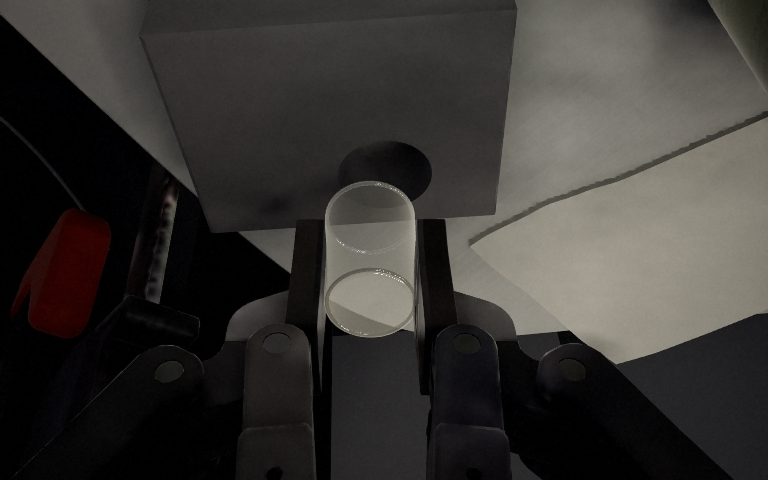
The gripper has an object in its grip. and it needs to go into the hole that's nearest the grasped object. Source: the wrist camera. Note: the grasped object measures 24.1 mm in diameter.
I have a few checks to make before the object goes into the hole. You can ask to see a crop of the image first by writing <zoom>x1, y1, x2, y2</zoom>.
<zoom>250, 100, 550, 400</zoom>
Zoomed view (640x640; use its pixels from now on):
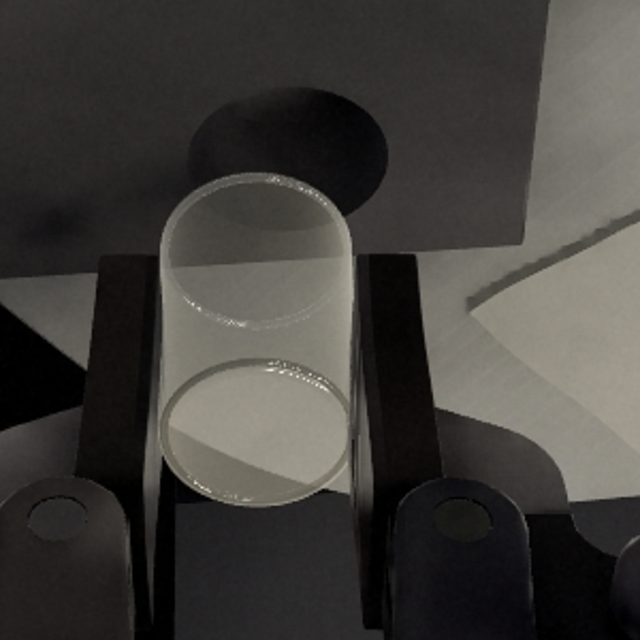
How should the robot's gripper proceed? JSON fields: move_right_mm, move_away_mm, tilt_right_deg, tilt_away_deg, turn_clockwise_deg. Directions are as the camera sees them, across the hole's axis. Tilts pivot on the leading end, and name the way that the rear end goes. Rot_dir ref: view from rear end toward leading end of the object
{"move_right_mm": 4.5, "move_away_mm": -8.8, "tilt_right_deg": 1, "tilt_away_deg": 11, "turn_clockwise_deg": 0}
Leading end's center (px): (256, 251)
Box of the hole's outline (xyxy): [187, 87, 388, 230]
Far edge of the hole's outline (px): (290, 231)
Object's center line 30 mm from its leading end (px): (258, 413)
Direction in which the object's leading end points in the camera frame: [-0.03, -0.62, 0.78]
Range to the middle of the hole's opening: 18.6 cm
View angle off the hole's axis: 45 degrees
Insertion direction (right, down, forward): [-0.04, -0.76, 0.64]
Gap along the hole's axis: 0.0067 m
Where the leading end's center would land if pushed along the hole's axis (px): (254, 213)
